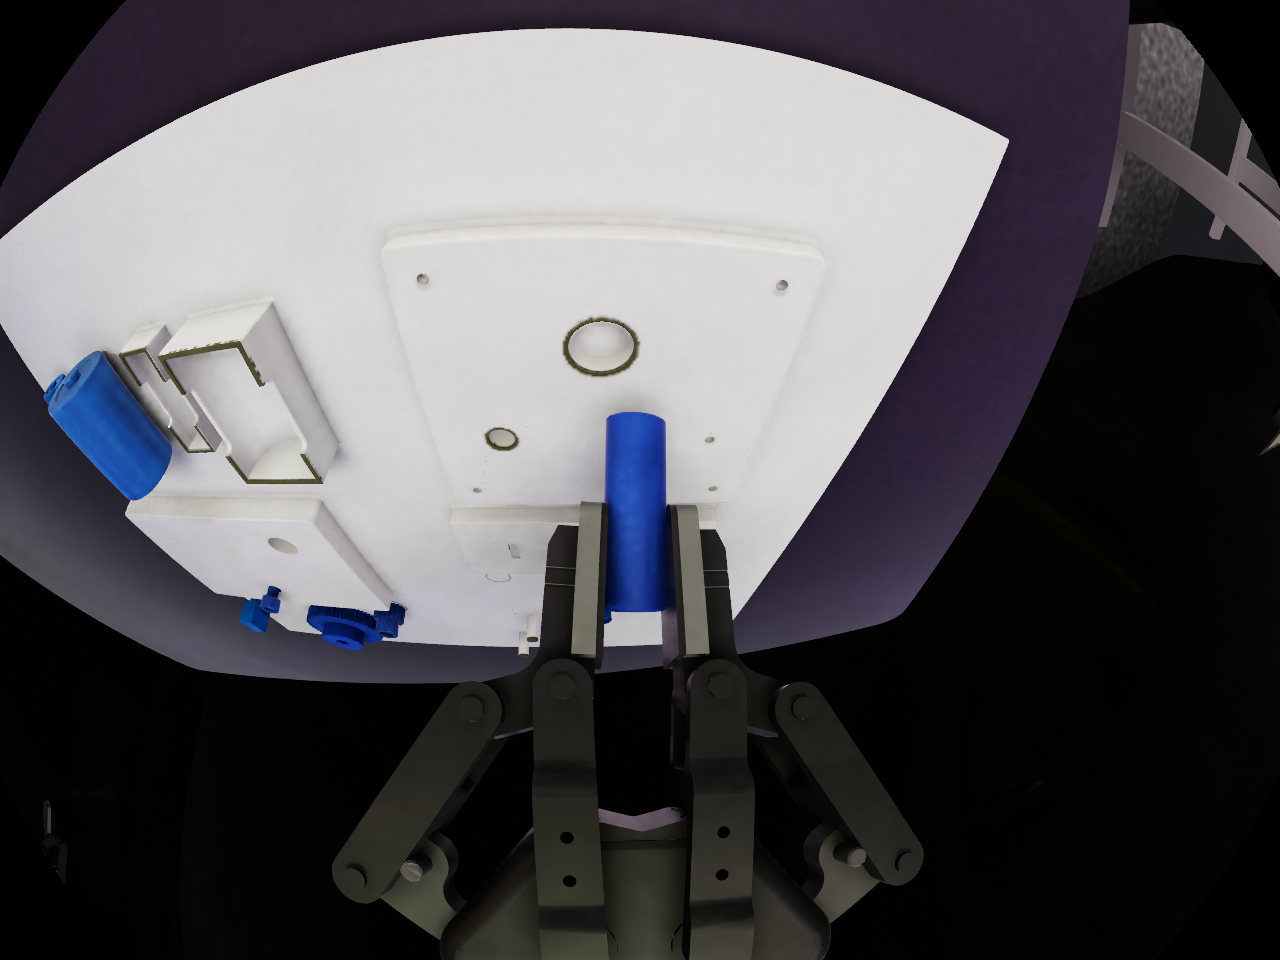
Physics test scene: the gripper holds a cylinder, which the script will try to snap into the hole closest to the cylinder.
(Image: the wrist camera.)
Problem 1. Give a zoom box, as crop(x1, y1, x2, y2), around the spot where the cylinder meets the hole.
crop(380, 210, 880, 710)
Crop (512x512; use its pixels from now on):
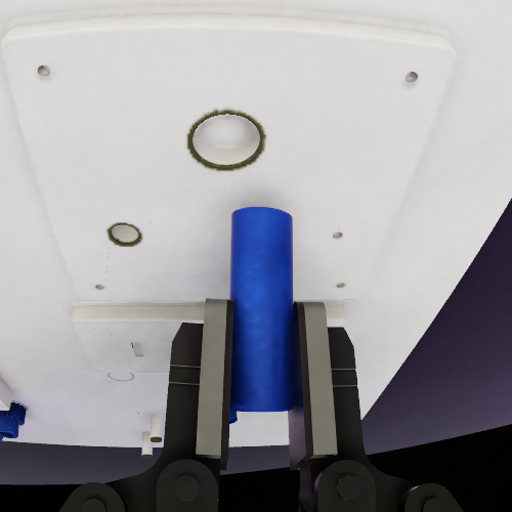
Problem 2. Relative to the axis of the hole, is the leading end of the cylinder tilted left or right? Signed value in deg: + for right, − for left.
4
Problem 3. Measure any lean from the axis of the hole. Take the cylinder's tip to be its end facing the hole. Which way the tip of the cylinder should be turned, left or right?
It should be turned to the left.
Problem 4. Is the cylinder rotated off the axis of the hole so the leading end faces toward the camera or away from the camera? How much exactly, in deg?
26 deg toward
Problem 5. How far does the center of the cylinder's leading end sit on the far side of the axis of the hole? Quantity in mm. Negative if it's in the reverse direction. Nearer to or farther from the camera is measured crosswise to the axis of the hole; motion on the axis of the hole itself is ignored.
10.3
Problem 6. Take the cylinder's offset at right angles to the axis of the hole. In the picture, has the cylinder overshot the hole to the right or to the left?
It has overshot to the right.
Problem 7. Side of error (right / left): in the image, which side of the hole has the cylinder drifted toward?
Right
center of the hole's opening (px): (226, 142)
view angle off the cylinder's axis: 73 deg
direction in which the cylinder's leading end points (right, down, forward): [0.01, -0.98, 0.18]
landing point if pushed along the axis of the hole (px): (258, 169)
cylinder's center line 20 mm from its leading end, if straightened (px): (267, 277)
